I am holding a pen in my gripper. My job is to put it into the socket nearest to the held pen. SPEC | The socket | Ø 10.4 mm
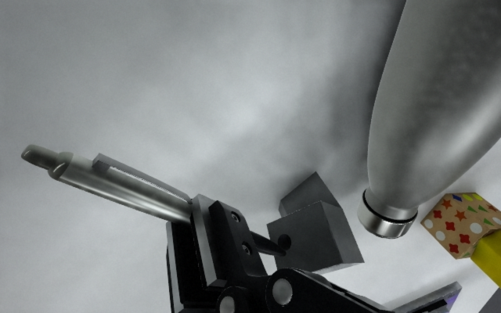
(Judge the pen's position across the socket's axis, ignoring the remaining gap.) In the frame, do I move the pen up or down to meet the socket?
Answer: up
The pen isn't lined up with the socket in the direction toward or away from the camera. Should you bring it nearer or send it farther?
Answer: Farther
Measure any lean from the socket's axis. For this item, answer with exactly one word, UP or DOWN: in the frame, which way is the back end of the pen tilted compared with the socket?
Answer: UP
